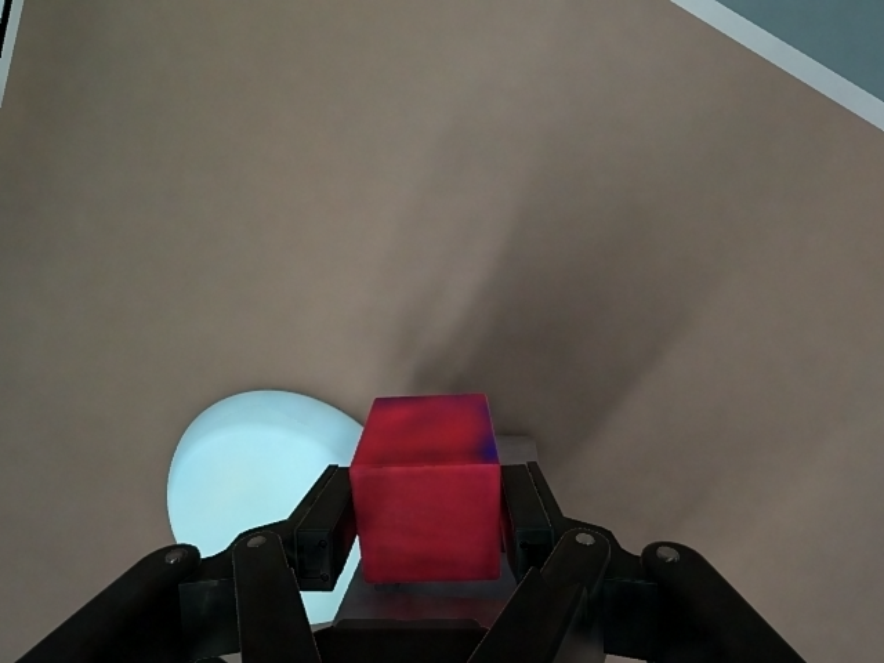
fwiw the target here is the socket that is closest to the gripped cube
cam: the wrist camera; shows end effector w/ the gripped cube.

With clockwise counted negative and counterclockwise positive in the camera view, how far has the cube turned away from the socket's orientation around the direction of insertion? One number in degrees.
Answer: +7°
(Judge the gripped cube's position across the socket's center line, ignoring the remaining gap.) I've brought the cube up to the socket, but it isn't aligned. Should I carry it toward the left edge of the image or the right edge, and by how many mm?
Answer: The right edge, 7.8 mm
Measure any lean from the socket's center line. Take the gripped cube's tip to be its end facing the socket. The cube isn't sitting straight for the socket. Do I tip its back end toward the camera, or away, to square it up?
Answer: Away
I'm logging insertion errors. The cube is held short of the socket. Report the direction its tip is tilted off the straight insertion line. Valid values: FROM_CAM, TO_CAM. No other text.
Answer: FROM_CAM
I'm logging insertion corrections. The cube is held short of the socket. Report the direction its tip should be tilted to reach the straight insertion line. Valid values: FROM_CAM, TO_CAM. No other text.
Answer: TO_CAM
